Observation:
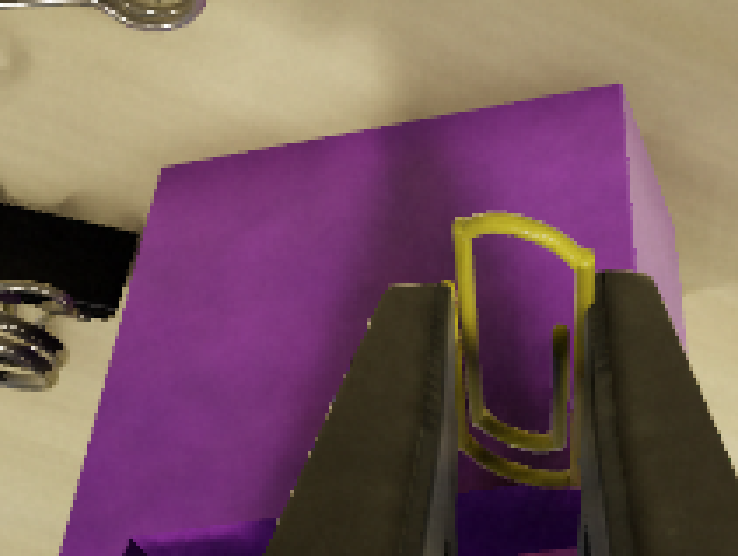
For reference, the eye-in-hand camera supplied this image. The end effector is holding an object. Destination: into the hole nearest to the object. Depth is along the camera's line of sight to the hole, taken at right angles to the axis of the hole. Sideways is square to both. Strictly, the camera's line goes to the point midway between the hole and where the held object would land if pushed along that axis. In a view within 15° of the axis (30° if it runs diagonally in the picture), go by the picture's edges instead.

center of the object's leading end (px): (519,476)
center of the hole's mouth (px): (498,521)
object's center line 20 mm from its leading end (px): (516,368)
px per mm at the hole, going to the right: 12.8
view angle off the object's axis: 20°
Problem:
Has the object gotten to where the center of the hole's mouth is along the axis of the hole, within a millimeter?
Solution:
yes
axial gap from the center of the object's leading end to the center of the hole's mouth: 0.9 mm
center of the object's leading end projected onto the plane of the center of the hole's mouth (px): (522,482)
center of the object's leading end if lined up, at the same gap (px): (495,516)
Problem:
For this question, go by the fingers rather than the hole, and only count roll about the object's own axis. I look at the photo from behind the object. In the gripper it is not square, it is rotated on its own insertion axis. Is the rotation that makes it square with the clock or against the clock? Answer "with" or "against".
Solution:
against
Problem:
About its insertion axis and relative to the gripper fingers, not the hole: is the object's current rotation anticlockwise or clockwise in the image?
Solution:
clockwise
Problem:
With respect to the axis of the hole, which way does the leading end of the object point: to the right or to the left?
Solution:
left
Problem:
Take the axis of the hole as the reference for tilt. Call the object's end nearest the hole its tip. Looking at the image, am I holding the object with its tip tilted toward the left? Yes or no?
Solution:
Yes
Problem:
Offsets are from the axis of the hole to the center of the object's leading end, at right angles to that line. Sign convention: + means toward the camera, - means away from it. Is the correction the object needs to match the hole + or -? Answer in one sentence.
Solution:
The correction is +.
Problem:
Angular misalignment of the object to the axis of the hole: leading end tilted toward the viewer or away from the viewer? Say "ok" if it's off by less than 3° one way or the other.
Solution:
away
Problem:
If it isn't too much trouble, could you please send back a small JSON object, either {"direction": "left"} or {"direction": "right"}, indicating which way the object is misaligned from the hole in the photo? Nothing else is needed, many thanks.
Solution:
{"direction": "right"}
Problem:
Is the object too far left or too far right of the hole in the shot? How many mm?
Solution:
Right, 3.3 mm
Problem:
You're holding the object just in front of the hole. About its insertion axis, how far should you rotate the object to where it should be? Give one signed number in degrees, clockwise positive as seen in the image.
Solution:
-17°
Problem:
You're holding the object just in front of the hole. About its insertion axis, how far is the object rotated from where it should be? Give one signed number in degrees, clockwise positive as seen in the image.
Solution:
+17°
